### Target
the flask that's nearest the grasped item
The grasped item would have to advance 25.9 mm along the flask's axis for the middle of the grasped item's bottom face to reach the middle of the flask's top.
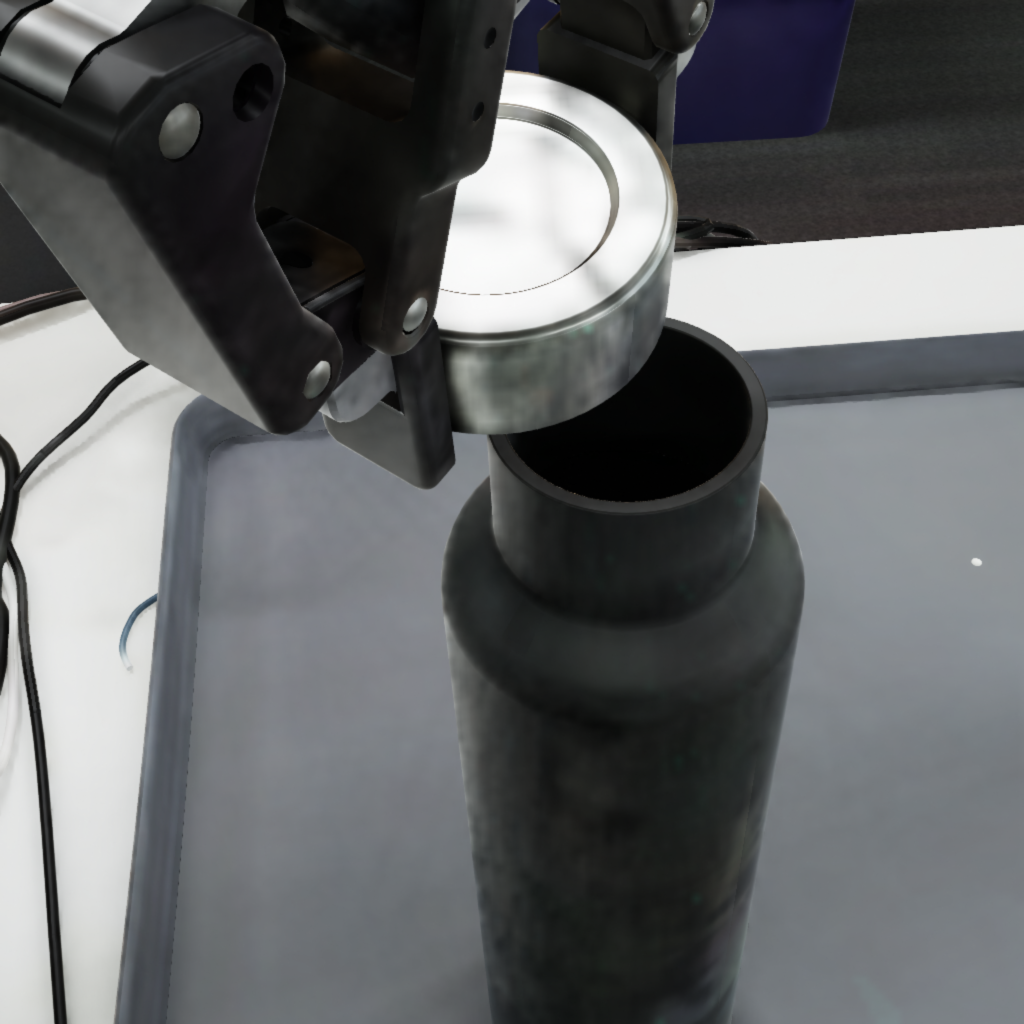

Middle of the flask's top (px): (626, 407)
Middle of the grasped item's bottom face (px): (491, 293)
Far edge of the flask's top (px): (620, 310)
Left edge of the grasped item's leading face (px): (315, 295)
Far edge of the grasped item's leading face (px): (493, 167)
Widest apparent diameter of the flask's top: 282 px
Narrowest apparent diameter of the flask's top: 202 px
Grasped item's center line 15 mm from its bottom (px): (489, 230)
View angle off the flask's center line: 44 degrees
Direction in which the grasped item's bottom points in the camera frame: [0.01, 0.54, 0.84]
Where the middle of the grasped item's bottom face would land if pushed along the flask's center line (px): (498, 405)
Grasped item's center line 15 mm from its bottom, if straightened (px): (486, 221)

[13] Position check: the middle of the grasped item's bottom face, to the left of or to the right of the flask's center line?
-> Left

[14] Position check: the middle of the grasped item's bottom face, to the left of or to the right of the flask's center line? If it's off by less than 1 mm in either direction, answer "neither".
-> Left

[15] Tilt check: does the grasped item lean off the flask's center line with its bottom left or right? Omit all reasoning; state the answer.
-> Left

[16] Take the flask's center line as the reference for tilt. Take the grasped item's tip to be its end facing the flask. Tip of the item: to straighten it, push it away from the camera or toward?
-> Toward

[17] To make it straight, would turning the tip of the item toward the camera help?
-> Yes

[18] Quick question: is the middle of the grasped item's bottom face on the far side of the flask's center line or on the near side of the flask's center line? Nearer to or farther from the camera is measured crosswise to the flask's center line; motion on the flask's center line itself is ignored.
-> Far side
